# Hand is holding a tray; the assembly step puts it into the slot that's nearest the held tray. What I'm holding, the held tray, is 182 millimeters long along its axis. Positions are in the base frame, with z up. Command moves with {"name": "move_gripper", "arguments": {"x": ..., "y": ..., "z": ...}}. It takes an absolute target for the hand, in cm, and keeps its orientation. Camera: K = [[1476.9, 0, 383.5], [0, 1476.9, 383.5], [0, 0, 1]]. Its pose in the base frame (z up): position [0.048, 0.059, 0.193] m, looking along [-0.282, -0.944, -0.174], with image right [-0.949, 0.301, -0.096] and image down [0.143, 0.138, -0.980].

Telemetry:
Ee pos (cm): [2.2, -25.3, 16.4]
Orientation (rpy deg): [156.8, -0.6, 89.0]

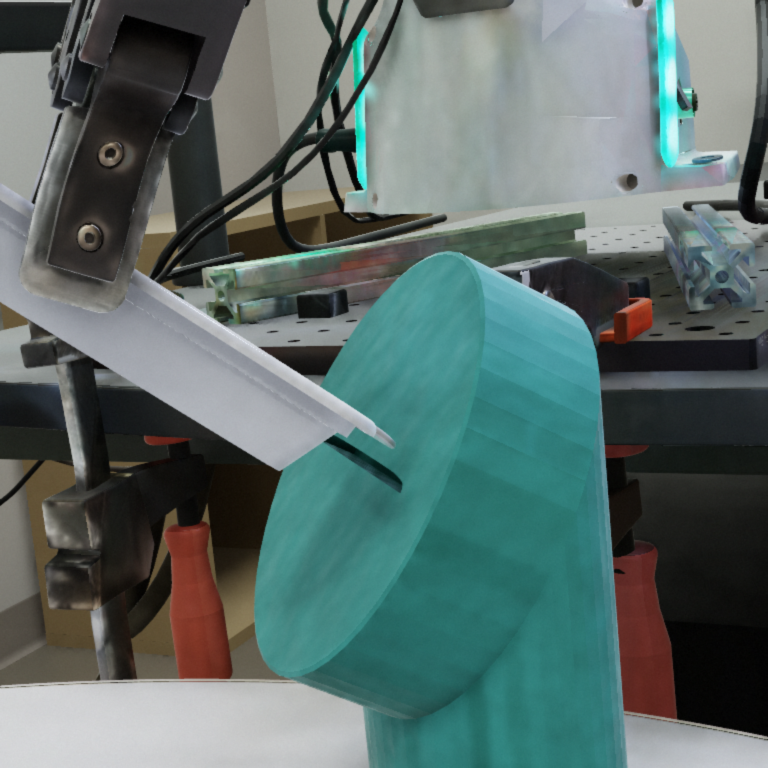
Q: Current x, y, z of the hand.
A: [2.2, -25.3, 16.4]
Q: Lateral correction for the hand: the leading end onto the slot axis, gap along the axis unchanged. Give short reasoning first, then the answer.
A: Now at [2.2, -25.3, 16.4]
Move by [0.4, -1.7, -0.7]
x: 2.2 + 0.4 = 2.6
y: -25.3 - 1.7 = -27.0
z: 16.4 - 0.7 = 15.7
Answer: {"name": "move_gripper", "arguments": {"x": 2.6, "y": -27.0, "z": 15.7}}
